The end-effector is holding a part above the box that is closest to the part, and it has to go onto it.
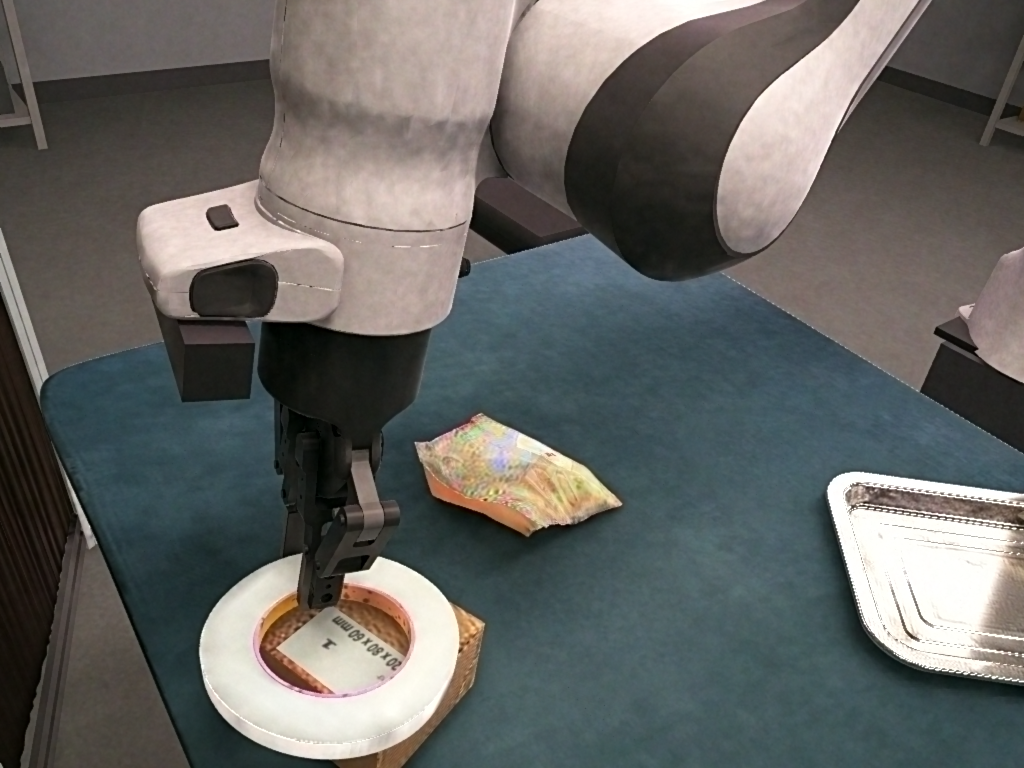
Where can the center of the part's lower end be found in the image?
(336, 649)

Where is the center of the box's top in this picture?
(354, 621)

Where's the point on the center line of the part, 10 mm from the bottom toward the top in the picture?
(337, 635)

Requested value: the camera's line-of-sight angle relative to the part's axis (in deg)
42.2°

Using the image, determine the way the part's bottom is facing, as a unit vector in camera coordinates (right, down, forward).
[-0.19, 0.85, 0.49]

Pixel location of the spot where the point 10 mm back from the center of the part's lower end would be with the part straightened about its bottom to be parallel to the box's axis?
(335, 636)

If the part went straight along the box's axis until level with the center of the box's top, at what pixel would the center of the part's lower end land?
(336, 664)

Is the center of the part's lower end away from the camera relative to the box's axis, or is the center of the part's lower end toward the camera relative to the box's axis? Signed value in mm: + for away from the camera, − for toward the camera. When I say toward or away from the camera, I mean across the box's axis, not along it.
-26.3

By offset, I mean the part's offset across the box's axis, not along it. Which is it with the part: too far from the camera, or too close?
Too close to the camera, 26.3 mm.

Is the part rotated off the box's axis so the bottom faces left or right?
left

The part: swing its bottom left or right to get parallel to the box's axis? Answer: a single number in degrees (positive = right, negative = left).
7.2

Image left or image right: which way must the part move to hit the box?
Image right

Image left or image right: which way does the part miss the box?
Image left
